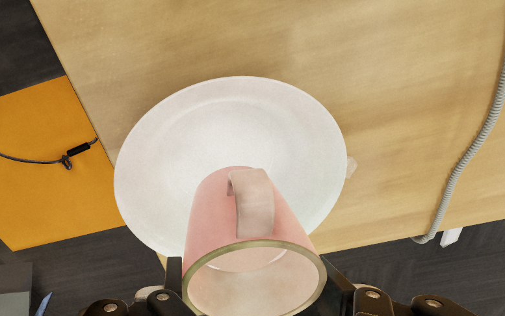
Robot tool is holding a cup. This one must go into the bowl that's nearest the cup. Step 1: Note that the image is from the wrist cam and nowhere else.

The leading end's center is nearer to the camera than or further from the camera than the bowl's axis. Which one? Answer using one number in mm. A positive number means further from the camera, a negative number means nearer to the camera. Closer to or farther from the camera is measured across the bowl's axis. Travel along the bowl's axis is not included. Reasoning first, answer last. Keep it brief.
Leading end at x=233, y=197, bowl at x=228, y=194
Gap along the axis ≈ 22.1 mm
Pushed straight in, it lands at x=228, y=177
Its miss has a component of 16.6 px nearer to the camera
Scale that way ≈ 1.16 px/mm
Offset = 16.6 / 1.16 = 14.3 mm
Answer: -14.3
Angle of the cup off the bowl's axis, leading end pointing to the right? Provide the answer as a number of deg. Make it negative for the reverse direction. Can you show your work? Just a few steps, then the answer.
Leading end at x=233, y=197
50 mm back along its center line: x=246, y=262
If it were straight, that would be at x=248, y=260
The difference has a component of 2.2 px to the left
At about 2.05 px/mm, that's 2.2 / 2.05 = 1.1 mm
Its tail end leans asin(1.1 / 50) = 1° that way, so its leading end points to the right
Answer: 1
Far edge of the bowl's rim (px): x=244, y=262
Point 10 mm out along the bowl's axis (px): x=230, y=203
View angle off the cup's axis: 41°
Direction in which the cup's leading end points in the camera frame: [-0.02, -0.66, 0.75]
